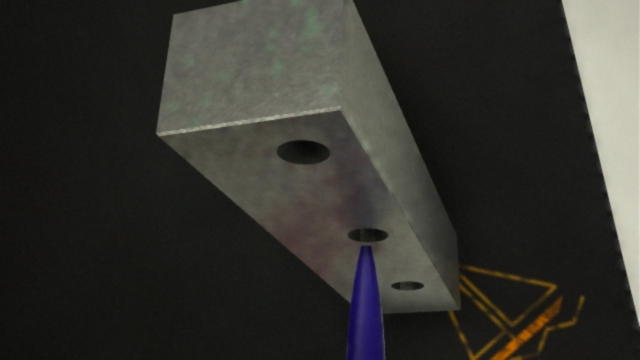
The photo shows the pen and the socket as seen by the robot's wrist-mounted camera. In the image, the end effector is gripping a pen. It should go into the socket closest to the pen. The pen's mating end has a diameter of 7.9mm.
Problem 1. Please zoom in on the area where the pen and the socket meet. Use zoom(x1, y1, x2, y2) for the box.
zoom(250, 180, 420, 350)
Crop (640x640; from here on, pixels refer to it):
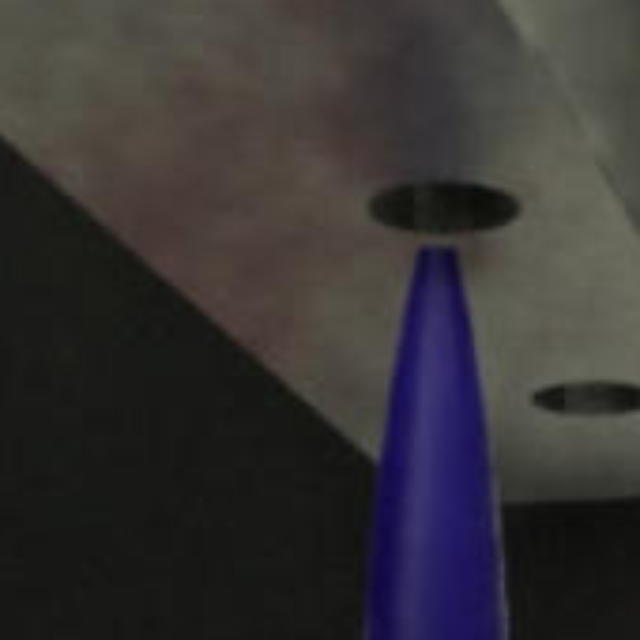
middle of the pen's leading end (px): (437, 247)
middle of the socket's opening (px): (444, 208)
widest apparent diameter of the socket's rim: 153 px
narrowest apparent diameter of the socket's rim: 52 px
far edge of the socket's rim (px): (444, 234)
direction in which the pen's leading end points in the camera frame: [0.02, -0.99, 0.17]
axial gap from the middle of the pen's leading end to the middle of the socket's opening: 1.4 mm
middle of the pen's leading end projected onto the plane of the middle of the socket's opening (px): (437, 227)
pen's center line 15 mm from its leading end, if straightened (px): (436, 477)
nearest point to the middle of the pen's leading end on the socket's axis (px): (444, 229)

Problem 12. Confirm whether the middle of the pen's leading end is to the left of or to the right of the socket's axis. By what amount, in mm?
0.5 mm left

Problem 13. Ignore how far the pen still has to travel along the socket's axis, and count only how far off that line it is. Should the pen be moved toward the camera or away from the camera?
toward the camera

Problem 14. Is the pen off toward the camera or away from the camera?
away from the camera

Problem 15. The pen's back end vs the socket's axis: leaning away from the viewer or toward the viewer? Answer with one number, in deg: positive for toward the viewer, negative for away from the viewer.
-15

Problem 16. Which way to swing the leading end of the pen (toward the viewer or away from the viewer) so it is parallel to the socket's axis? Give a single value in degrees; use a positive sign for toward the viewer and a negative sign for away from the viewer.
-15
